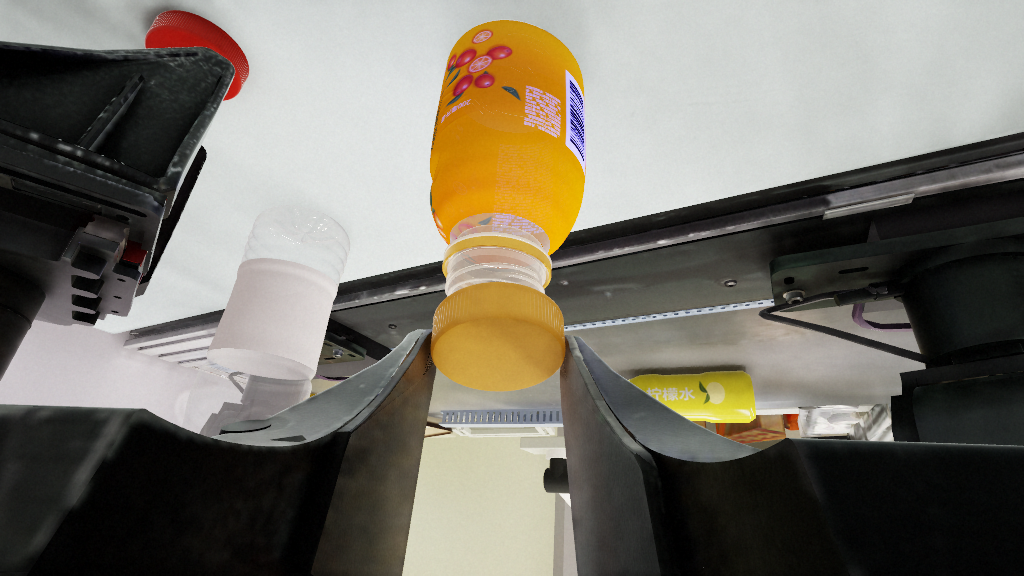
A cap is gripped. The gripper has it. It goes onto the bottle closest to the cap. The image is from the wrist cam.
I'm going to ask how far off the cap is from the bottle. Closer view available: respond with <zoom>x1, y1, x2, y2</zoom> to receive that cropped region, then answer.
<zoom>400, 140, 650, 390</zoom>
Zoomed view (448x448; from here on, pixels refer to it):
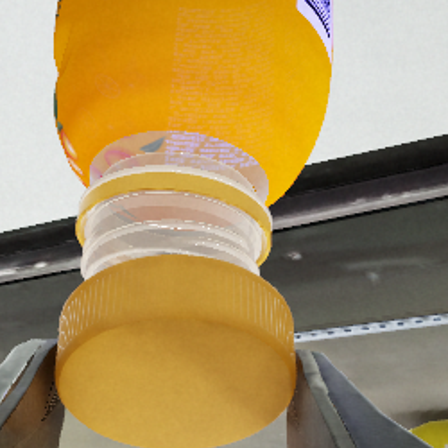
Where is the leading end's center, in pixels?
(176, 333)
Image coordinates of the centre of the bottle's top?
(168, 289)
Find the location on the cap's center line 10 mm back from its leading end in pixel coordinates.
(176, 382)
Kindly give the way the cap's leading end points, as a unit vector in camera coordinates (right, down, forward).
[-0.01, -0.74, 0.68]
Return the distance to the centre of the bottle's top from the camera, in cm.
16.6 cm
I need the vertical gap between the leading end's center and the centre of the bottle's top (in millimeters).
16.3
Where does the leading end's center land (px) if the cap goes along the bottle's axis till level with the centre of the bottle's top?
(184, 249)
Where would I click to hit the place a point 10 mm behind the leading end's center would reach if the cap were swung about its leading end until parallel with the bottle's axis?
(171, 389)
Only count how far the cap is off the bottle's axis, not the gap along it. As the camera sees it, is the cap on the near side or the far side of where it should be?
the near side
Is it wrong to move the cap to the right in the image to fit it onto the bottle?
Yes
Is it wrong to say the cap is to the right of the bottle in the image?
No
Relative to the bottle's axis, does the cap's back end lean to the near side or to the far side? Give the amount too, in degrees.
15 deg to the near side
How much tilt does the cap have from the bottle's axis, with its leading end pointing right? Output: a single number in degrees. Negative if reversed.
-3
